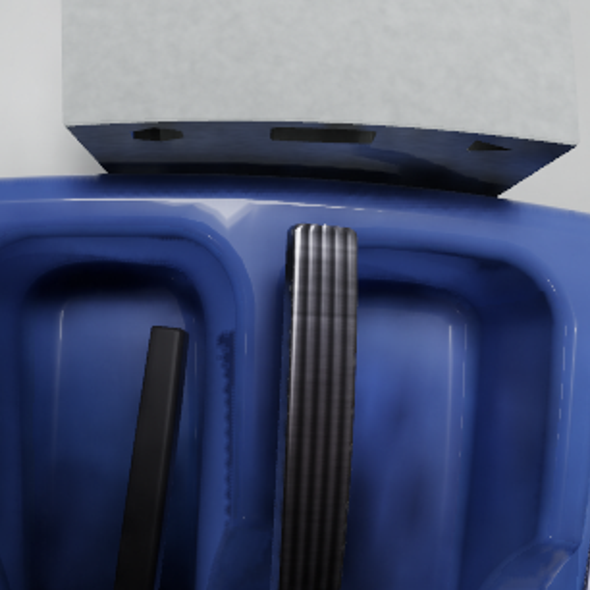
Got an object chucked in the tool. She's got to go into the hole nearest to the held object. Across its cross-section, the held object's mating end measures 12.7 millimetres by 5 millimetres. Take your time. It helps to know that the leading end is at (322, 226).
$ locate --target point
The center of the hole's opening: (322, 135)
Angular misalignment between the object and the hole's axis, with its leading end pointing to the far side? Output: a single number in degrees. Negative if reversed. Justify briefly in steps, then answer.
Leading end at (322, 226)
50 mm back along its center line: (310, 511)
If it were straight, that would be at (317, 512)
The difference has a component of 0.7 px to the far side
At about 0.98 px/mm, that's 0.7 / 0.98 = 0.7 mm
Its back end leans asin(0.7 / 50) = 1° that way, so its leading end points to the near side
So: -1
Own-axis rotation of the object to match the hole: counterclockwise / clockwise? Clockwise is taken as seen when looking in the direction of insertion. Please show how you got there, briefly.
Across its leading end, its midline runs from (290, 223) to (353, 229)
Matched to the hole, that would run from (288, 224) to (356, 228)
So it's rolled about 19° clockwise
So: counterclockwise
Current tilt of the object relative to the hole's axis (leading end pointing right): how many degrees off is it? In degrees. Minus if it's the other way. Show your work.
Leading end at (322, 226)
50 mm back along its center line: (310, 511)
If it were straight, that would be at (317, 512)
The difference has a component of 6.7 px left
At about 5.63 px/mm, that's 6.7 / 5.63 = 1.2 mm
Its back end leans asin(1.2 / 50) = 1° that way, so its leading end points right
So: 1
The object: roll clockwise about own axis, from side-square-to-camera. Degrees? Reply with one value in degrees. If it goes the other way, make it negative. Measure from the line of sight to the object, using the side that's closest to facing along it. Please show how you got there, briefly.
Across its leading end, its midline runs from (290, 223) to (353, 229)
Square to the camera, that would run from (288, 224) to (356, 228)
So it's rolled about 23° clockwise
So: 23
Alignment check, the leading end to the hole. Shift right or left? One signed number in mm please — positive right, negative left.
0.4
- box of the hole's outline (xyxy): [270, 127, 376, 143]
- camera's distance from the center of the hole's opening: 16.2 cm
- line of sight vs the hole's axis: 76°
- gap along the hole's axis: 16.8 mm
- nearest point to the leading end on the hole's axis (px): (324, 228)
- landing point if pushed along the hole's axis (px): (320, 132)
